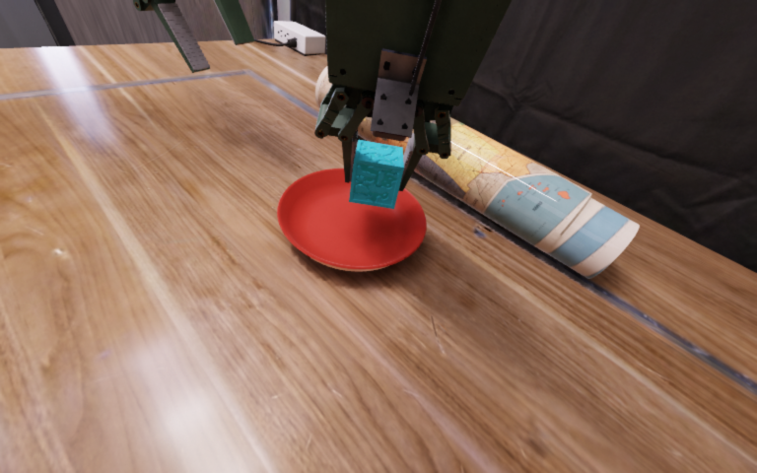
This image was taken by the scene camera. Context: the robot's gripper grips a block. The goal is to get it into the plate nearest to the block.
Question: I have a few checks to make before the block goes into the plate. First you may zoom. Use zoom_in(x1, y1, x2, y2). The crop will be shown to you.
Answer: zoom_in(200, 40, 540, 380)
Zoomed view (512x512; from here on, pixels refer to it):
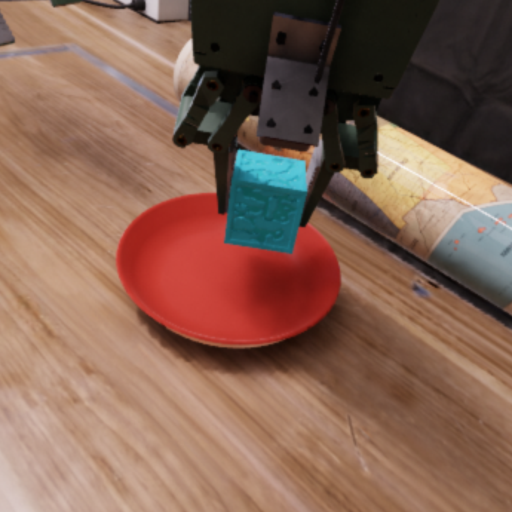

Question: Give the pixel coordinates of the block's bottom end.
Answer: (260, 230)

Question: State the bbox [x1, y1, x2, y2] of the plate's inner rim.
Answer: [120, 194, 337, 340]

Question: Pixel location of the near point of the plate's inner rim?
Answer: (216, 338)

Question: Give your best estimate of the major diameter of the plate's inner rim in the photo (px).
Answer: 220 px

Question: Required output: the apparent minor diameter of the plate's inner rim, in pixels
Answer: 143 px

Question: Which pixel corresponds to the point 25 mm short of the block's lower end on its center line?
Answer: (265, 201)

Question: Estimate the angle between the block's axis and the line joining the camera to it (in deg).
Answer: 59 degrees

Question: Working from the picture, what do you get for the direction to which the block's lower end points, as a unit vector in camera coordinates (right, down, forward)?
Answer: [-0.16, 0.76, 0.63]

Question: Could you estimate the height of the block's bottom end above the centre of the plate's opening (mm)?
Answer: 18.5 mm

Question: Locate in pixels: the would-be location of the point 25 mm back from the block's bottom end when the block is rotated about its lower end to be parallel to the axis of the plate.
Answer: (265, 203)

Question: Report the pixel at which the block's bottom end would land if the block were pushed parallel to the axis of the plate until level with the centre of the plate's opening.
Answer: (256, 249)

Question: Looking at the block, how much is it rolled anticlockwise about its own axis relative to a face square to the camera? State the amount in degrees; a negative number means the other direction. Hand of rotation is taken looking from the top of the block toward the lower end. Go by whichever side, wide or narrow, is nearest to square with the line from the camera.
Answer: 3

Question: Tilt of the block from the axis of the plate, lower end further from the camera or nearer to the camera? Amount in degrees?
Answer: Nearer, 5 degrees

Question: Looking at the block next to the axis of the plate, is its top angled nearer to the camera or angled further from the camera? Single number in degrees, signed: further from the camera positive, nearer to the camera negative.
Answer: 5

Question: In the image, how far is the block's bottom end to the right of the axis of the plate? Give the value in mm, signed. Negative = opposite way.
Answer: 17.0

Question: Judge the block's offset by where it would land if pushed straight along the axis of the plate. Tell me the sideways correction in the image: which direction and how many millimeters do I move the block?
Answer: Left, 17.0 mm

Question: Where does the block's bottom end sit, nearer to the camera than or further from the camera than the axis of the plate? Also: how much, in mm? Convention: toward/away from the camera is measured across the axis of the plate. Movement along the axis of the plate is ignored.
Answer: Further, 12.5 mm
